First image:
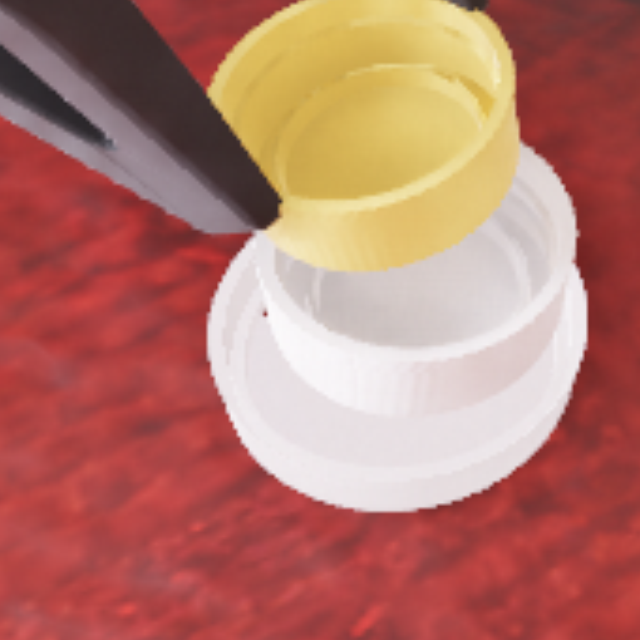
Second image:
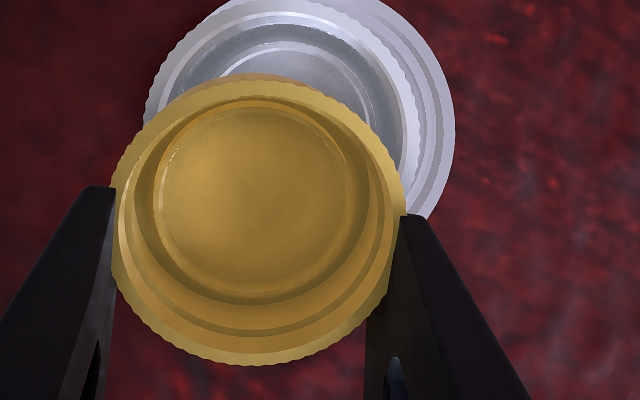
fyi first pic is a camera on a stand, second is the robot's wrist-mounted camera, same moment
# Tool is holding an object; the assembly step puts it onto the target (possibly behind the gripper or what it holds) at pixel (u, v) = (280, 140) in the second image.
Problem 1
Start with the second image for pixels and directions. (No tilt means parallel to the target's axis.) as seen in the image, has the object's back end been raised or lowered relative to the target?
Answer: it's been lowered.
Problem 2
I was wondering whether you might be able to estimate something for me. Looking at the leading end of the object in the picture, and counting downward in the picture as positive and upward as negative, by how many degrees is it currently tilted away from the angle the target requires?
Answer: -8°
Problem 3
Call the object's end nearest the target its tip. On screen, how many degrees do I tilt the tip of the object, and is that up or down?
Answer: 8°, down
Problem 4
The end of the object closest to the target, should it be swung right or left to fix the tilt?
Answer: It should be swung right.
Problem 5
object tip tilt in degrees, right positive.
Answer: -7
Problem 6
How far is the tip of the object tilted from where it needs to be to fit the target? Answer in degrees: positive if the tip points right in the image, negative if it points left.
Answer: -7°
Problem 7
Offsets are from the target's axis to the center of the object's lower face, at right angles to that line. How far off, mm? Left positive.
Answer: 3 mm
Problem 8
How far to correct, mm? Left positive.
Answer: -3 mm
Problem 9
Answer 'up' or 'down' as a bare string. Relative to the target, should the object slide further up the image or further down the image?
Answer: up
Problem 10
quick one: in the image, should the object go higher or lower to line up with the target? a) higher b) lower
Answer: a
